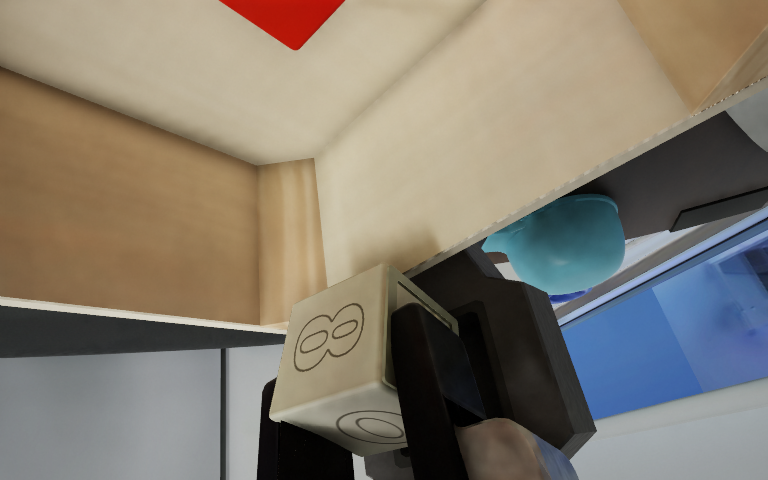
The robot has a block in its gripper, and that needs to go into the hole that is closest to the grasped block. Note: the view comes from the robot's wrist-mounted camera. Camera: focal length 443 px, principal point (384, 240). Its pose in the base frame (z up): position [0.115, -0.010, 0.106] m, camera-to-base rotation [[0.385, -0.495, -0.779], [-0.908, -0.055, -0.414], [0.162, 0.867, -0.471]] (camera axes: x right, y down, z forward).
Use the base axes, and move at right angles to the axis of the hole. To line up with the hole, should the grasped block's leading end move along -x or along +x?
-x
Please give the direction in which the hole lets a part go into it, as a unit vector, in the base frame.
[-0.44, -0.90, 0.00]
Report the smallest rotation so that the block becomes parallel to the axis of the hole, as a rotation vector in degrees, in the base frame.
[17, -8, 5]
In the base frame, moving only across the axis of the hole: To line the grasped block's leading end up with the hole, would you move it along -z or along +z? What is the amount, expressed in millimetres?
-z, 1.6 mm
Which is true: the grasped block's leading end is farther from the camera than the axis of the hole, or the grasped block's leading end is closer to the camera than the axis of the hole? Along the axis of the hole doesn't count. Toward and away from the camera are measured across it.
Closer
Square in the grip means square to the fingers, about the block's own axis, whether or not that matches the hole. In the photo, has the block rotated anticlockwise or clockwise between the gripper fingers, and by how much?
It has rotated 9.7° clockwise between the fingers.
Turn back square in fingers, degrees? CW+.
-9.7°
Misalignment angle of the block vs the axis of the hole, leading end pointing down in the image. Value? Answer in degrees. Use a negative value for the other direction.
19.0
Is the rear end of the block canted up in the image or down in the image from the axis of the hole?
Up
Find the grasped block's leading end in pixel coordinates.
(410, 387)
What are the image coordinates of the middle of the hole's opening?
(438, 384)
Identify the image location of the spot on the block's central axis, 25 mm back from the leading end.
(344, 344)
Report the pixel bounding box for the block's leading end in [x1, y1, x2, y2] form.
[358, 319, 470, 459]
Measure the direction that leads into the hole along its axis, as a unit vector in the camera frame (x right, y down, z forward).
[0.65, 0.27, 0.71]
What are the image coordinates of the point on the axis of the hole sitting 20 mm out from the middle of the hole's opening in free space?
(392, 382)
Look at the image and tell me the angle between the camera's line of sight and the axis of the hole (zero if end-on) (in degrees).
33.9°
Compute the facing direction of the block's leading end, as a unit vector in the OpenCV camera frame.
[0.60, 0.56, 0.57]
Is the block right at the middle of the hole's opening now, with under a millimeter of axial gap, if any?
No
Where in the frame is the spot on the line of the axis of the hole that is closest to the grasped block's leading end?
(404, 382)
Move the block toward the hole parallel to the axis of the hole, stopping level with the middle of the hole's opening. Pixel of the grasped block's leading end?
(444, 389)
